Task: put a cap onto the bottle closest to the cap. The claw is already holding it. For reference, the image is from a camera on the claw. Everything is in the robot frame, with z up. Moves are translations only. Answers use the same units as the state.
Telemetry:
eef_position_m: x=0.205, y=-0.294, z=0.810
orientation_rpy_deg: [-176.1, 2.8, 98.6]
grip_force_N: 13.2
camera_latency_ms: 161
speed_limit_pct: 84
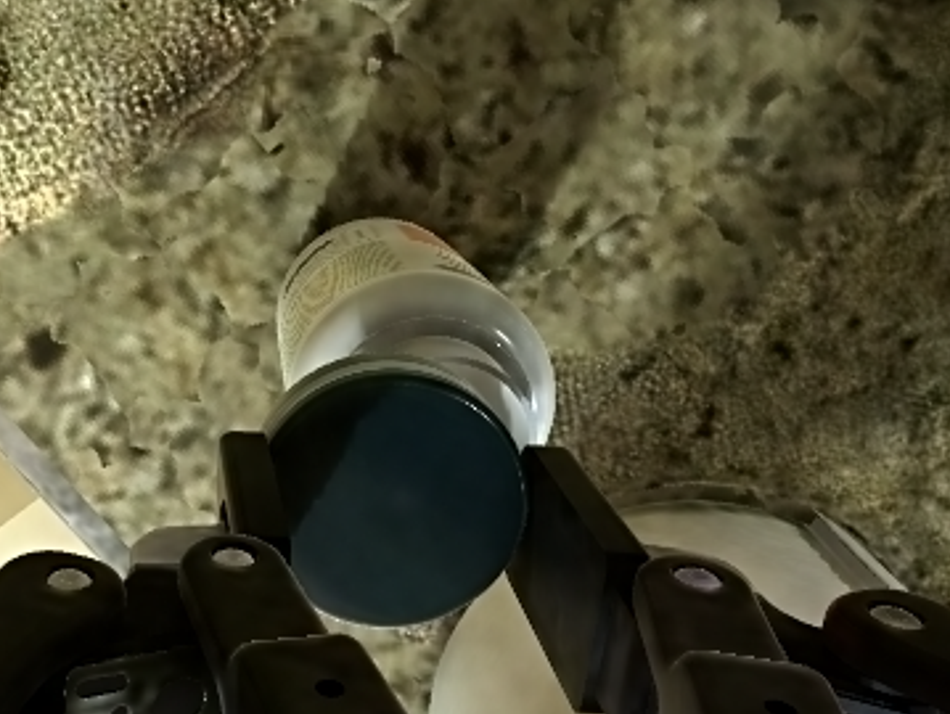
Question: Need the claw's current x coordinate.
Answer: 0.205 m
